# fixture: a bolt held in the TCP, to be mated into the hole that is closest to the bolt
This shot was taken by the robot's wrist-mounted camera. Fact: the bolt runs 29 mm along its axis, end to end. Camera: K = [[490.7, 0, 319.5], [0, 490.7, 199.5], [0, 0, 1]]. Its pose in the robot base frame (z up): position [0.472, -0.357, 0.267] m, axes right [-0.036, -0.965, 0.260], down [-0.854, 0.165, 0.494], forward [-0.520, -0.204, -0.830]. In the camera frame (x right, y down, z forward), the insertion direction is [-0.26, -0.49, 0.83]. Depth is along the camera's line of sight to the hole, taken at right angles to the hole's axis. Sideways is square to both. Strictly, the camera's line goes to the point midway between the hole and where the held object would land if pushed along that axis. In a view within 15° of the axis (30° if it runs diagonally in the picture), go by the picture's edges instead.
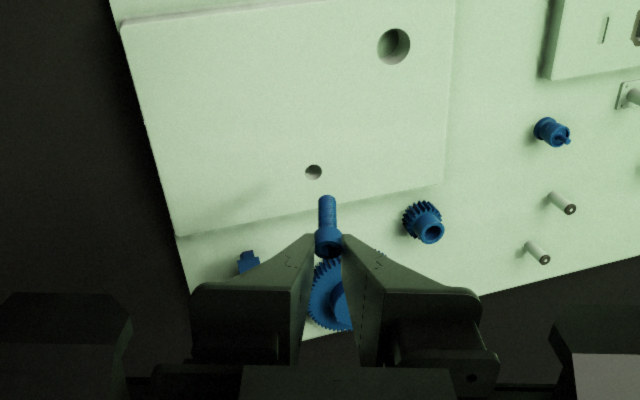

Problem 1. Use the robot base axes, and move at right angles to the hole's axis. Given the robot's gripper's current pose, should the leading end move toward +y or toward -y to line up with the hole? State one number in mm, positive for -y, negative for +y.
1.9
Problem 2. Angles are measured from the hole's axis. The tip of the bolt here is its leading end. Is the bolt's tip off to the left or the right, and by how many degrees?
The right, 19°
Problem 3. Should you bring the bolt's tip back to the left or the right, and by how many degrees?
The left, 19°
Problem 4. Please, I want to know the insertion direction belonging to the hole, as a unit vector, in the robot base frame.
[0.00, 0.00, -1.00]
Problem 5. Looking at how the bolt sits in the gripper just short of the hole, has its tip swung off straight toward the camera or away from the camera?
Its tip has swung 9° toward the camera.
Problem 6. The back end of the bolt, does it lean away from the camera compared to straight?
Yes
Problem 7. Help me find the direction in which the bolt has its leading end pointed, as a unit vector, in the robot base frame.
[0.26, -0.25, -0.93]
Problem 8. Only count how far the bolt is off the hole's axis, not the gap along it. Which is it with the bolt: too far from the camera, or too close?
Too close to the camera, 3.2 mm.
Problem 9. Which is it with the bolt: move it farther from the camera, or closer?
Move it farther from the camera, 3.2 mm.
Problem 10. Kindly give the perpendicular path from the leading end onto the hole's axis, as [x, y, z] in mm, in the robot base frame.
[-2.7, -1.9, 0.0]
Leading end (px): x=327, y=200
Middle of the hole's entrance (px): x=313, y=172
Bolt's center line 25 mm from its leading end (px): x=328, y=243
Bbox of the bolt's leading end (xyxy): [318, 194, 336, 207]
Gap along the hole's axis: 33.5 mm
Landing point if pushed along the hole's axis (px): x=309, y=168
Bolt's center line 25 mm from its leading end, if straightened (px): x=343, y=230
